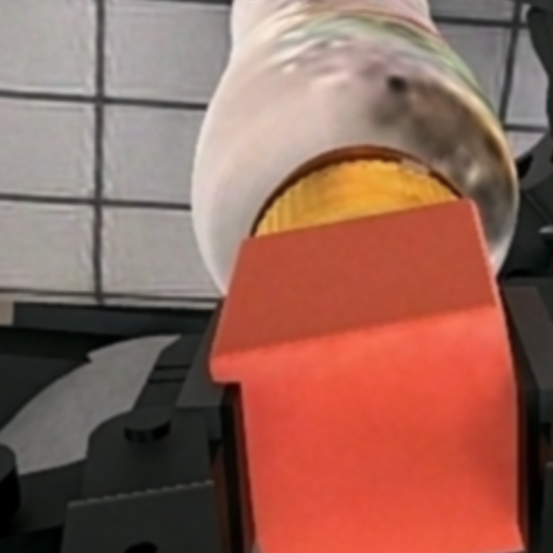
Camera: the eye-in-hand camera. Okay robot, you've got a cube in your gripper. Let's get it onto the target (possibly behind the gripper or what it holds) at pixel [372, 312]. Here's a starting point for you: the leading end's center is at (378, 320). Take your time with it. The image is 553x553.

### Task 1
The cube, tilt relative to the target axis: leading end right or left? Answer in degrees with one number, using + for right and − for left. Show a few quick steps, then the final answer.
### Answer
Leading end at (378, 320)
30 mm back along its center line: (381, 435)
If it were straight, that would be at (395, 438)
The difference has a component of 13.4 px left
At about 7.95 px/mm, that's 13.4 / 7.95 = 1.7 mm
Its back end leans asin(1.7 / 30) = 3° that way, so its leading end points right
Answer: 3
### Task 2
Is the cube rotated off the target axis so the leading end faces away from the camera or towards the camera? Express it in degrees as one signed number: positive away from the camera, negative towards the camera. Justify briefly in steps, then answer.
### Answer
If it were straight, the cube would be seen about 30° from end-on
It's seen about 29° from end-on
Its back end leans 30 - 29 = 1° towards the camera, so its leading end points away from the camera
Answer: 1
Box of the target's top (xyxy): [250, 201, 492, 415]
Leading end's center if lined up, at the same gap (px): (373, 319)
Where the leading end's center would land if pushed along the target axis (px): (377, 312)
